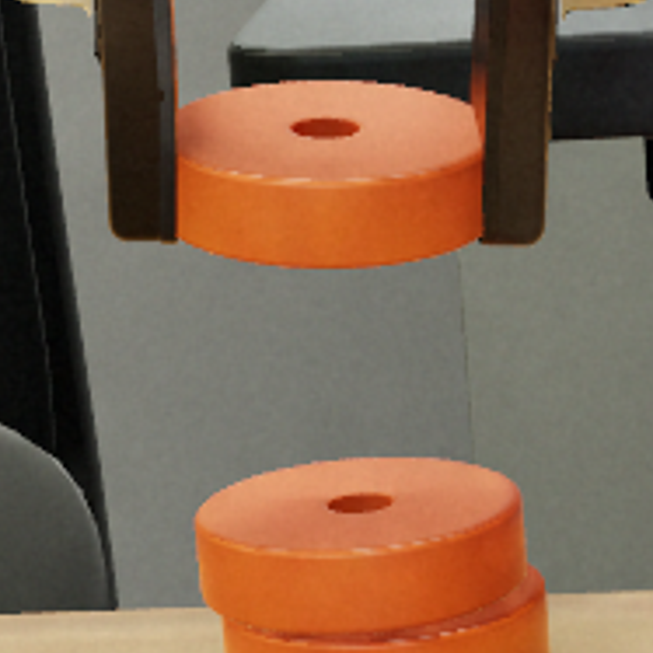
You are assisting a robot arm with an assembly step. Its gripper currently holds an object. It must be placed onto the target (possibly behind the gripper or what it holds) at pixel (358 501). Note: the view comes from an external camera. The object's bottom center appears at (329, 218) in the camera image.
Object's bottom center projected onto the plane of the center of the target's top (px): (354, 501)
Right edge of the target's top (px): (522, 488)

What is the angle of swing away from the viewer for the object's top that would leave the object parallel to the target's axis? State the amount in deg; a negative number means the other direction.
6
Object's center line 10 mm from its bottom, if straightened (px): (321, 127)
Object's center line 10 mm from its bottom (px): (328, 129)
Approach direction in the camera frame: [0.05, 0.92, 0.38]

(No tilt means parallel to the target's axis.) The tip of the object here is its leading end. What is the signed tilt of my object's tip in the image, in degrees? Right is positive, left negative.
-4°

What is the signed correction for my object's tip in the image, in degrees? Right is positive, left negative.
4°
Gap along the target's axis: 32.2 mm
